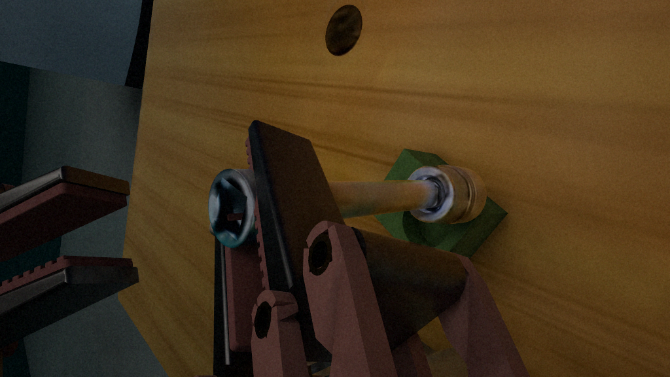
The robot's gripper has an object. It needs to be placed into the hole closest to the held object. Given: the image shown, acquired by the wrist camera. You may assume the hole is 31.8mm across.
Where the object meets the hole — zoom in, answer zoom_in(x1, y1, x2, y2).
zoom_in(270, 27, 620, 377)
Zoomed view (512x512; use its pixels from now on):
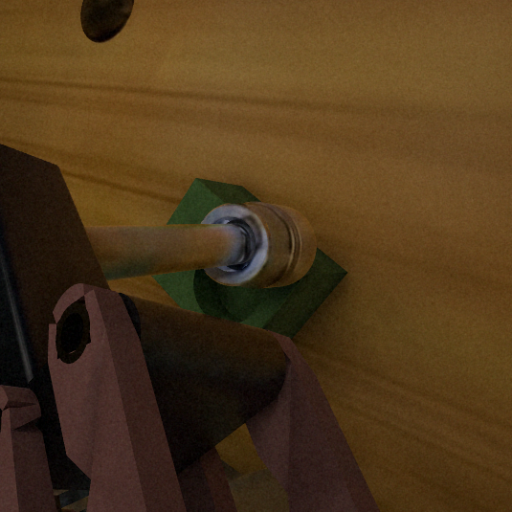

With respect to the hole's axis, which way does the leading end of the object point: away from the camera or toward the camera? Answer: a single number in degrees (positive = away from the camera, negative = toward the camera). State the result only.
+3

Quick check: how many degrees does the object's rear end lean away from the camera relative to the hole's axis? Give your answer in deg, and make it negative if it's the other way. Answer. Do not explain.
-3

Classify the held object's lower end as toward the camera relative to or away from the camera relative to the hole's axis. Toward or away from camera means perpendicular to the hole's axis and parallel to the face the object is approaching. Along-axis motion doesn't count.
toward

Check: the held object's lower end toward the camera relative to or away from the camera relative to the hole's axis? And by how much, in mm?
toward, 24.9 mm

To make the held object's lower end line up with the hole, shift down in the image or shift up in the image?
down

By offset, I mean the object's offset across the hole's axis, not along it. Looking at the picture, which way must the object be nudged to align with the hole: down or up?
Down
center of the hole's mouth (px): [225, 285]
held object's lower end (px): [276, 245]
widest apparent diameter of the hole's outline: 78 px
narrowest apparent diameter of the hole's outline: 67 px
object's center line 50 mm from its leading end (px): [208, 243]
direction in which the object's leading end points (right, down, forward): [0.67, 0.03, 0.75]
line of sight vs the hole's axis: 32 degrees
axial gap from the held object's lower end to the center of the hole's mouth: 3.8 mm
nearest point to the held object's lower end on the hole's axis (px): [220, 285]
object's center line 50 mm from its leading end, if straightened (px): [199, 243]
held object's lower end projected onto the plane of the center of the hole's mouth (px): [281, 246]
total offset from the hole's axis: 29.2 mm
